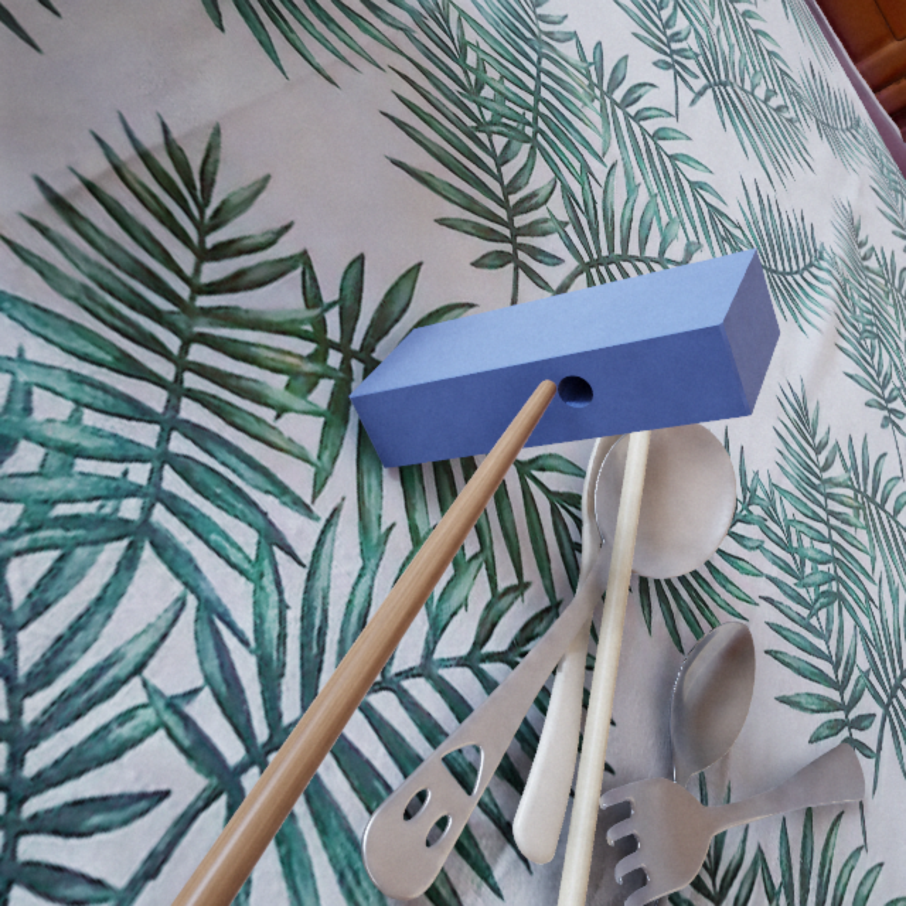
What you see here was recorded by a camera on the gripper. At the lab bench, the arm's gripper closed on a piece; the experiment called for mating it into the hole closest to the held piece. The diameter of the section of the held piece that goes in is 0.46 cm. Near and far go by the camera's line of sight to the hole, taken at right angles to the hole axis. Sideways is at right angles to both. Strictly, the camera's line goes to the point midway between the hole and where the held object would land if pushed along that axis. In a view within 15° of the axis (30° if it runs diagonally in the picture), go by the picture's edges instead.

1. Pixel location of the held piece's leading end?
(549, 385)
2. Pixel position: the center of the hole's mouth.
(575, 391)
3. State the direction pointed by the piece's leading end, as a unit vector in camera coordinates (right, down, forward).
[0.41, -0.56, 0.72]
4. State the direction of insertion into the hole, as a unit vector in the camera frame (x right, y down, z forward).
[0.40, -0.54, 0.74]
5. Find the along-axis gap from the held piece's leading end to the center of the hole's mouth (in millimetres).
4
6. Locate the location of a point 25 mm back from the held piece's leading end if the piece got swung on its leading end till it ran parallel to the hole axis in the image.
(503, 453)
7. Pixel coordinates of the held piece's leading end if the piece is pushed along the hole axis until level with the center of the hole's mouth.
(556, 376)
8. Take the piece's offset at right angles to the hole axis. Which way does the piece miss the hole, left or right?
left
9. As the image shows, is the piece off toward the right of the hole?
No
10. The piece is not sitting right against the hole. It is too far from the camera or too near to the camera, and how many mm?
Too near to the camera, by 1 mm.
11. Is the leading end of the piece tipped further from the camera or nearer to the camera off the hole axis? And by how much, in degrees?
1.7° nearer
